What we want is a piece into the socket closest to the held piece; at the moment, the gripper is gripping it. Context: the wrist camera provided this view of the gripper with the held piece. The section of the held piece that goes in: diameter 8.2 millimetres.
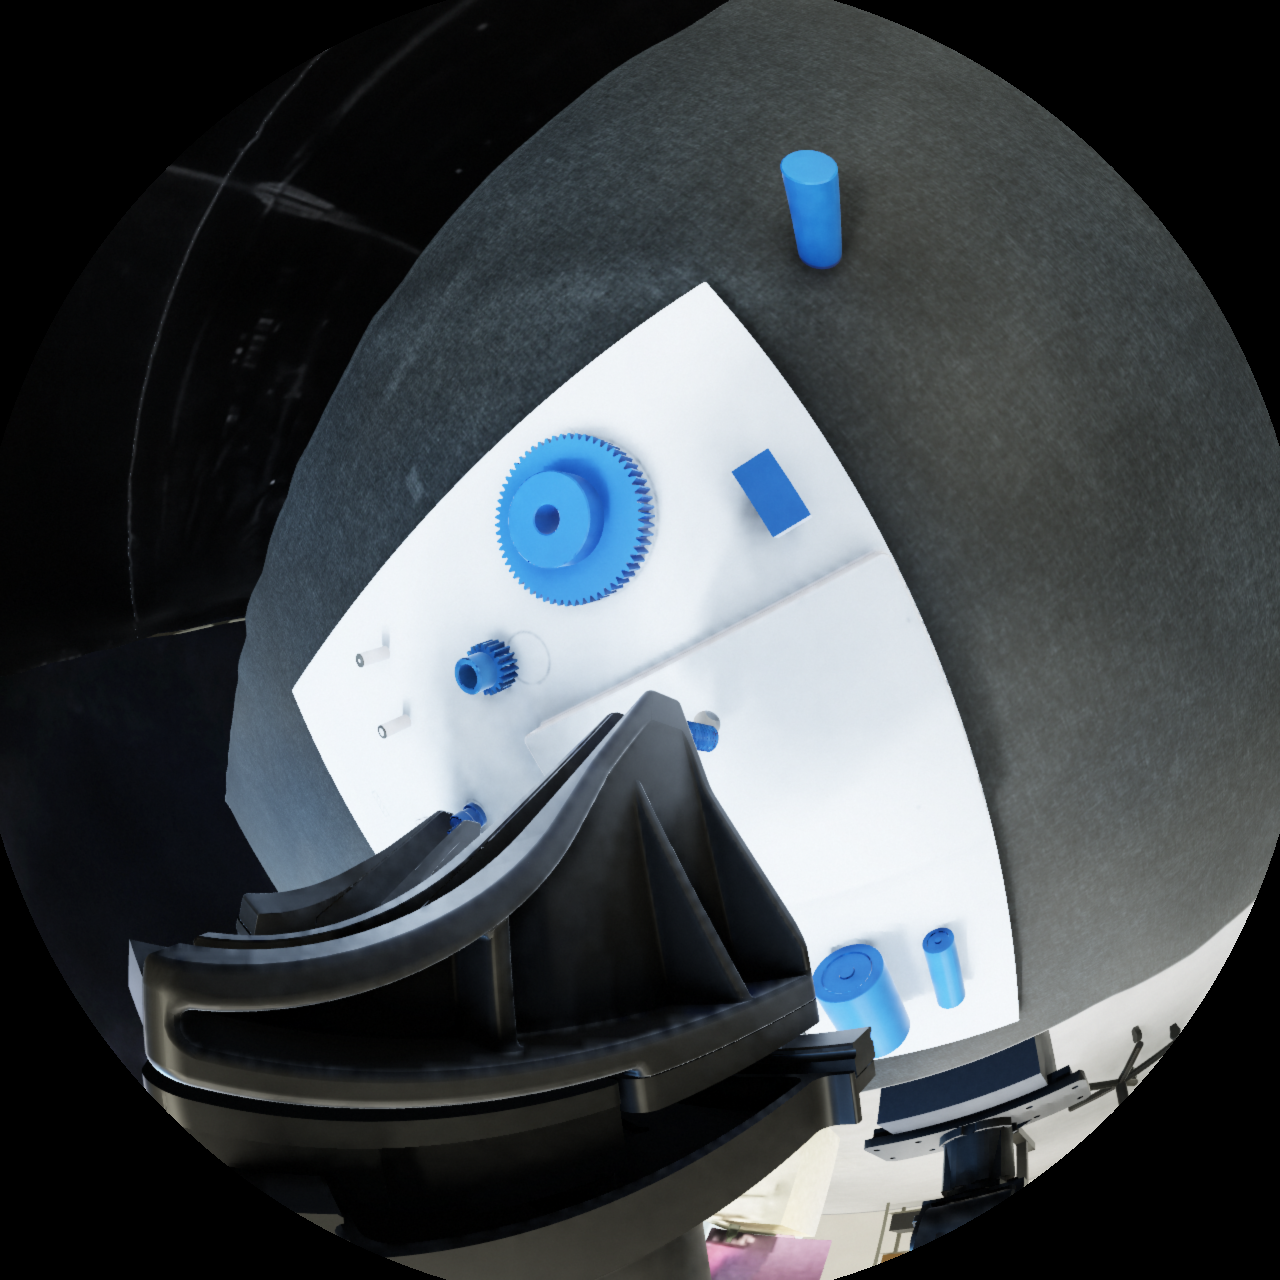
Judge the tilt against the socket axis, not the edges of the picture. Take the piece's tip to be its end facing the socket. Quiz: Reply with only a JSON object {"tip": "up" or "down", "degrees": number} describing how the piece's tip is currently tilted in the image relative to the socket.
{"tip": "down", "degrees": 23}
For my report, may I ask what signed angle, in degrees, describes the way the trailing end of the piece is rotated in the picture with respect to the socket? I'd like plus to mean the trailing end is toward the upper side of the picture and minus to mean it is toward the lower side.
+23°
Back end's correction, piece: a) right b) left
a
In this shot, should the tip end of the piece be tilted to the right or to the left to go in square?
It should be tilted to the left.
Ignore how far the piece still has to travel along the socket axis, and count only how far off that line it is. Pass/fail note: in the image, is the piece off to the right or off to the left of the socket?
Off to the right
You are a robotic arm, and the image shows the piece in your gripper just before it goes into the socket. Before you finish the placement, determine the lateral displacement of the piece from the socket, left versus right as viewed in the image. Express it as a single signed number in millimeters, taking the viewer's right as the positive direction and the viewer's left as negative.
+3.3 mm
